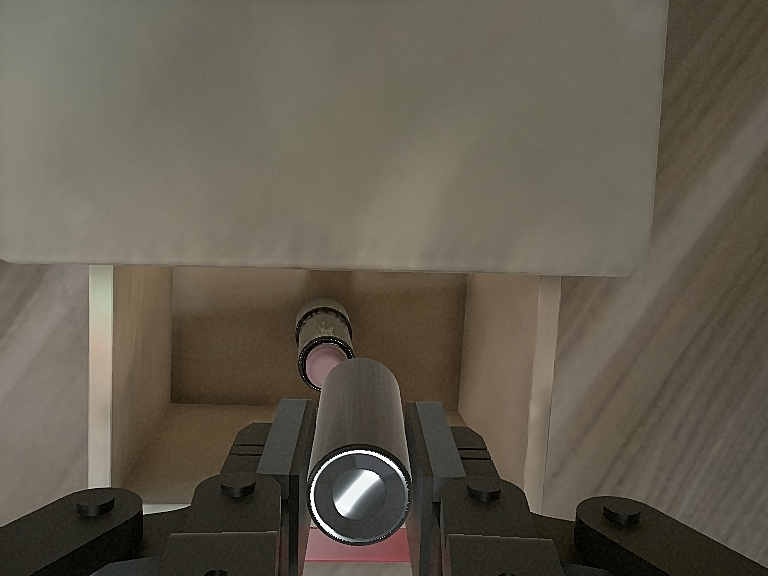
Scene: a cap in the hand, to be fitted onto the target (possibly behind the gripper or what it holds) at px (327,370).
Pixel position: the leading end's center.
[360, 395]
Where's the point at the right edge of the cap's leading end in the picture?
[399, 395]
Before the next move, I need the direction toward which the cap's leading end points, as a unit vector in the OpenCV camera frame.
[-0.03, -0.17, 0.99]
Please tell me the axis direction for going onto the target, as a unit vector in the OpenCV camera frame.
[-0.09, -0.13, 0.99]
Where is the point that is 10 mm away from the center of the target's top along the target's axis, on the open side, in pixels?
[328, 379]
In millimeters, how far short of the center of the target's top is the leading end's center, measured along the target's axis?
Hard to tell from nearly end-on: roughly 16 to 38 mm. A side view would settle it.
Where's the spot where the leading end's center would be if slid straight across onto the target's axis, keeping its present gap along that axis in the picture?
[329, 395]
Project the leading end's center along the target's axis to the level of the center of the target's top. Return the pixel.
[354, 371]
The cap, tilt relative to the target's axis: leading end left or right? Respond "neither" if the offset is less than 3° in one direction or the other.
Right
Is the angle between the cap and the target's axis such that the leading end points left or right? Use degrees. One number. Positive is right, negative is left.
4
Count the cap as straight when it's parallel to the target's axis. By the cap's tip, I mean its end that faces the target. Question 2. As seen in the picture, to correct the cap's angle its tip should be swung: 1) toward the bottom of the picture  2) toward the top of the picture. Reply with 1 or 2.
1
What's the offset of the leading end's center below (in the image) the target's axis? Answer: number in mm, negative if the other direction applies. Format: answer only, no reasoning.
0
